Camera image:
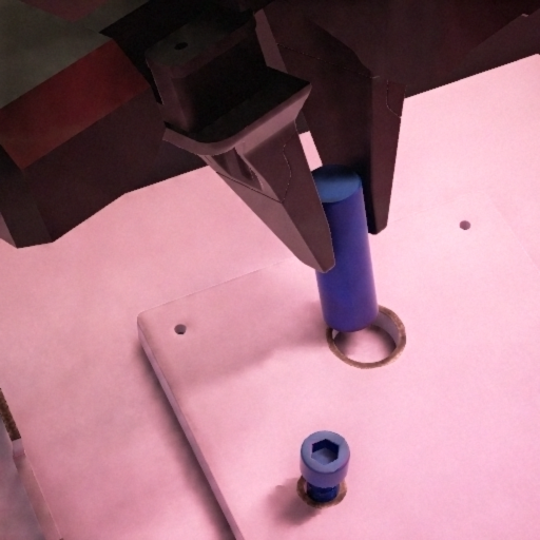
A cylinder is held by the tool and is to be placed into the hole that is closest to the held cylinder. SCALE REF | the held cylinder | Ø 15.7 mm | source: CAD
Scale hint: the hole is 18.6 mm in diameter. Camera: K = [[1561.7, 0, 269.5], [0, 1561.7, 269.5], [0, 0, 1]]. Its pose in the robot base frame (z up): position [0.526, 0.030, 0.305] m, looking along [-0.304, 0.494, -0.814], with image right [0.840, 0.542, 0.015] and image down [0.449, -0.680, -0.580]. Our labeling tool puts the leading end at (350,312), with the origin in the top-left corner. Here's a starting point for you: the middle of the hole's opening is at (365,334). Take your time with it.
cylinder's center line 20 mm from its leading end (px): (342,262)
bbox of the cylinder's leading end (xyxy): [322, 292, 378, 333]
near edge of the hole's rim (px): (362,363)
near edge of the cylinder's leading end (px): (347,333)
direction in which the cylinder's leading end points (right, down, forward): [0.14, 0.70, 0.70]
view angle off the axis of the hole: 33°
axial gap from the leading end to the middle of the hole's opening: 3.3 mm
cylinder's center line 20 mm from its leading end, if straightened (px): (354,271)
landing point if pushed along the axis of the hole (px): (349,319)
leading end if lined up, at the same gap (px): (366,328)
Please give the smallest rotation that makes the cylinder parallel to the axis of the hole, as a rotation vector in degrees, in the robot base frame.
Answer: [3, 13, 0]
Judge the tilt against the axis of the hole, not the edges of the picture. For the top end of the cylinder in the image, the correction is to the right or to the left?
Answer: right
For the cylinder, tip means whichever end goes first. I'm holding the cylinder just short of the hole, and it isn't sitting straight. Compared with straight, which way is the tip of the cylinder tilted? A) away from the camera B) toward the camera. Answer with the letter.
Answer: B
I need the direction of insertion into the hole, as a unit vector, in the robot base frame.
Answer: [0.00, 0.00, -1.00]
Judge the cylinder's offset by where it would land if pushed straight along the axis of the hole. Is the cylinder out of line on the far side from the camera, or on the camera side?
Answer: On the far side from the camera, 4.6 mm.
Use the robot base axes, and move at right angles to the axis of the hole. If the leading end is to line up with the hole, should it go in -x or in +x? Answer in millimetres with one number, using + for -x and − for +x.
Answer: -6.4
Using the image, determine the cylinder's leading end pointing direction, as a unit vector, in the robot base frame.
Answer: [0.22, -0.05, -0.97]
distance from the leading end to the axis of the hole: 6.7 mm
